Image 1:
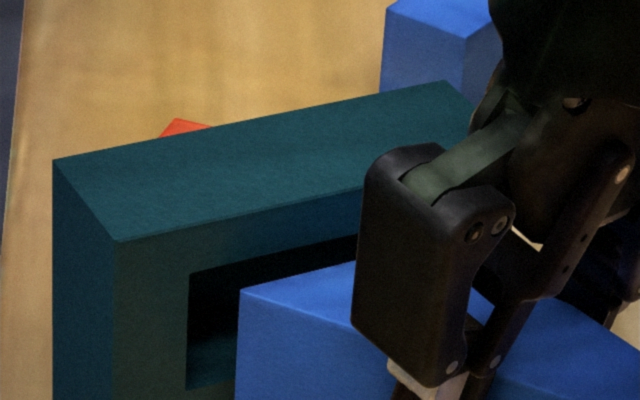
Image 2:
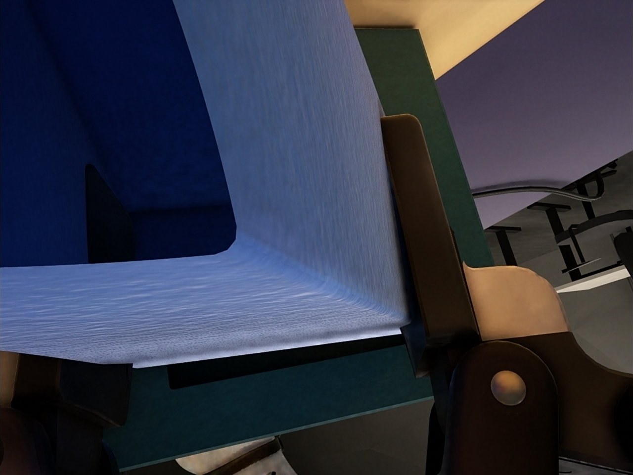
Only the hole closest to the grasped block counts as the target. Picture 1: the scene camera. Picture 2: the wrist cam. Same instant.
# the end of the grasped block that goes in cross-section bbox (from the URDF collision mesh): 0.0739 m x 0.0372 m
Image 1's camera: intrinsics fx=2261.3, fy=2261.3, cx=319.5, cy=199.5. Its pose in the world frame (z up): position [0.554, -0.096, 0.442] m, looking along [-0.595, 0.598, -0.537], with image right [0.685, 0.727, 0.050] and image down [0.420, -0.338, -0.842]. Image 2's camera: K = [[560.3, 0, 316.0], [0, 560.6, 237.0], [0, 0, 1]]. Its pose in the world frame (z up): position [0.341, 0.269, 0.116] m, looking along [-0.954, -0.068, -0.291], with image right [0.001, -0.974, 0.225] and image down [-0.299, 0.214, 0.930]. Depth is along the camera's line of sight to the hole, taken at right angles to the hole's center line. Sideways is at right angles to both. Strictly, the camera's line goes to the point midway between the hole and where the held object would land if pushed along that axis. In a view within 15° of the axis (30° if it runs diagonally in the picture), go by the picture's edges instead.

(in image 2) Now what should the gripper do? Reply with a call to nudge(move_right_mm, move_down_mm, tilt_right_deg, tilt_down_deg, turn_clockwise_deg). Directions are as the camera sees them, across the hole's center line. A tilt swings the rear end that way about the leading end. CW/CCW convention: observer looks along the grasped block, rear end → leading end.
nudge(7.9, 0.7, 4, -7, -3)
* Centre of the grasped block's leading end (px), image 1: [350, 319]
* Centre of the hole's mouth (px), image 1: [312, 302]
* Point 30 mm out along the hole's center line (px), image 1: [364, 362]
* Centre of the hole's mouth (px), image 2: [307, 286]
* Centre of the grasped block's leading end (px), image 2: [284, 272]
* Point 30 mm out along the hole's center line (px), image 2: [342, 249]
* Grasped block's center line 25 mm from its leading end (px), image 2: [302, 251]
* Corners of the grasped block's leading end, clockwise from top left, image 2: [124, 212], [411, 192], [435, 330], [134, 368]
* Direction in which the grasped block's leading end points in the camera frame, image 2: [-0.20, 0.24, 0.95]
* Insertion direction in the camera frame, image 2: [-0.27, 0.35, 0.90]
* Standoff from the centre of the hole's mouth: 8 mm
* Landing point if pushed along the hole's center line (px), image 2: [278, 281]
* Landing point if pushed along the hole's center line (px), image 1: [336, 303]
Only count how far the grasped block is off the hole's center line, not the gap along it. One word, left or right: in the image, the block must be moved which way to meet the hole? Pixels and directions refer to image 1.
left
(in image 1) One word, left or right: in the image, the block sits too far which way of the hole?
right
